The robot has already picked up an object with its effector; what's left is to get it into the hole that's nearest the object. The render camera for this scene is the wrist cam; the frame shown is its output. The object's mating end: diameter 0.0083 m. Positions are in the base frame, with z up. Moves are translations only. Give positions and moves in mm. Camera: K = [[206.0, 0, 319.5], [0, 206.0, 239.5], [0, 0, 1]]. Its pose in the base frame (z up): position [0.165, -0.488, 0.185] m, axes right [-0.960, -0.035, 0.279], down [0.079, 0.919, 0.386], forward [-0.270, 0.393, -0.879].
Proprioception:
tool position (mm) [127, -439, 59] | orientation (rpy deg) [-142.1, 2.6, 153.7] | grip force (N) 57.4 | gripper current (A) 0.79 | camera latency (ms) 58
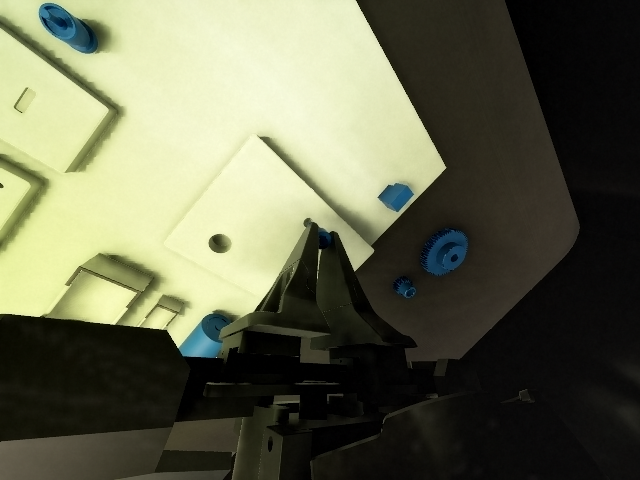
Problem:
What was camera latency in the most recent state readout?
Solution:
58 ms

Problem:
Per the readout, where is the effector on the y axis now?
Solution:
-439
